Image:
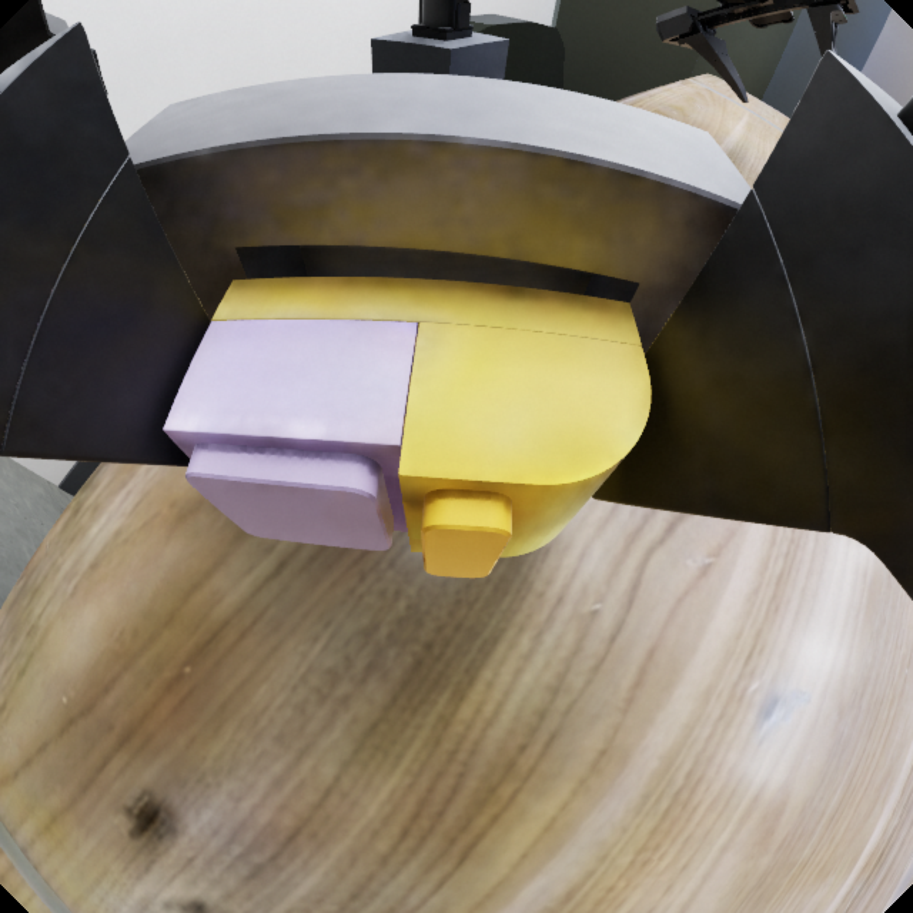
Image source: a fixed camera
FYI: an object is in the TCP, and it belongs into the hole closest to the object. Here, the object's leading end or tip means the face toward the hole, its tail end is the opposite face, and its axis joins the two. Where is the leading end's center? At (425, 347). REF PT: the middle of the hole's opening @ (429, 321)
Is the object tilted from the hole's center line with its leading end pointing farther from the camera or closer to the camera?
farther
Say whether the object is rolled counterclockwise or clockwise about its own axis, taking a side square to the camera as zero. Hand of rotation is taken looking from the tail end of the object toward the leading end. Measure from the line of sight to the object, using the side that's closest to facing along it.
counterclockwise
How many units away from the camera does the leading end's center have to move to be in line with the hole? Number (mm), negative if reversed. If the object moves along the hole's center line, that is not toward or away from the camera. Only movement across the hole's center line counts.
-3
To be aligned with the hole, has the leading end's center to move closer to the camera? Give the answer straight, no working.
yes
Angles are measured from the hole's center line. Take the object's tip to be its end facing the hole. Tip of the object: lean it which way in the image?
Right
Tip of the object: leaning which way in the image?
Left
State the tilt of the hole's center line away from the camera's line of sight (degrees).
49
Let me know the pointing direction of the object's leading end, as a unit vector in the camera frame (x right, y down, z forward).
[0.05, -0.88, 0.46]
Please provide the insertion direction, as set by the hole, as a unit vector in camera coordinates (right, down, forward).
[0.10, -0.91, 0.40]
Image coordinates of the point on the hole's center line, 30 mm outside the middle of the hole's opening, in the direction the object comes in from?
(403, 480)
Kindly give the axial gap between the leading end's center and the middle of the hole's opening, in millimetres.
4
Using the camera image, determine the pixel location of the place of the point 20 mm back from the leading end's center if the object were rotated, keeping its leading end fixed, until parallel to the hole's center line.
(409, 449)
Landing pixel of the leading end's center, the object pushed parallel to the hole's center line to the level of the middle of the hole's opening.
(428, 331)
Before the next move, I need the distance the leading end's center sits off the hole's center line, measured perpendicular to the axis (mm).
3
